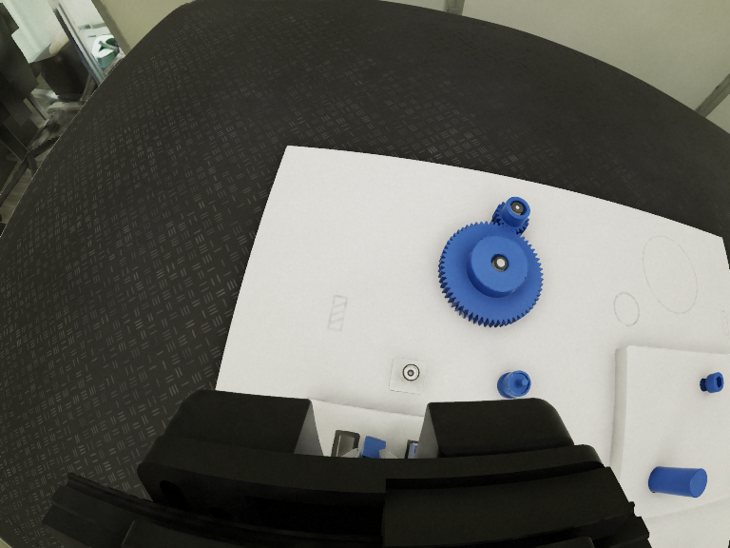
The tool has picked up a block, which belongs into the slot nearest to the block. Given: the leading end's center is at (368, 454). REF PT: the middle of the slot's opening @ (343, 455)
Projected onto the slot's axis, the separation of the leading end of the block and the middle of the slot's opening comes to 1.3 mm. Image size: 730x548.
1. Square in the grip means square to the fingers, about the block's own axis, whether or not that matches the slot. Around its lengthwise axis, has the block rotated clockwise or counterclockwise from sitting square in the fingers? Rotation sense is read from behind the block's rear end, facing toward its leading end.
clockwise
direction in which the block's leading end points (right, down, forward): [0.01, 0.25, 0.97]
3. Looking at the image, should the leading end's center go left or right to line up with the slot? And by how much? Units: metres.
left, 0.0122 m
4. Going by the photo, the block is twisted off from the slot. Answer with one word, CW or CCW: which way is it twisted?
CW
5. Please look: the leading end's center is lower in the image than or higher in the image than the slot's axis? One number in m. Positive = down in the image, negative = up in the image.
-0.0006
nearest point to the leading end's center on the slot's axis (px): (343, 455)
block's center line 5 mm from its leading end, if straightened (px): (369, 455)
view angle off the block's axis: 13.5 degrees
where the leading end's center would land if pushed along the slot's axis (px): (368, 454)
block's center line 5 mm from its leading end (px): (369, 456)
